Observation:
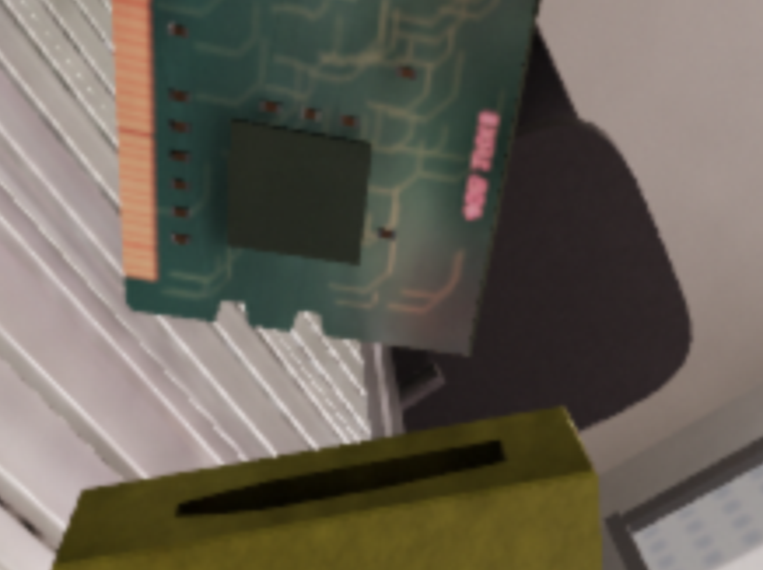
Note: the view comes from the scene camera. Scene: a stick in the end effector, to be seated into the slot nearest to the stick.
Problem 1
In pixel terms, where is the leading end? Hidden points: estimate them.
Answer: (304, 331)
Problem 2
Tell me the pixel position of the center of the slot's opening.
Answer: (341, 481)
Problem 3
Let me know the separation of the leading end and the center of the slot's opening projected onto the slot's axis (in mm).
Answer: 15.1 mm
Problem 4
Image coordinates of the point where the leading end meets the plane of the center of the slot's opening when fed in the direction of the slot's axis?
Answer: (340, 478)
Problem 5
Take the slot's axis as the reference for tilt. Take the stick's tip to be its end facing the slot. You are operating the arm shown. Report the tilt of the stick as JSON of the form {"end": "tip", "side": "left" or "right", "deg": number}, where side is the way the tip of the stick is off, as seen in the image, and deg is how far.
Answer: {"end": "tip", "side": "left", "deg": 18}
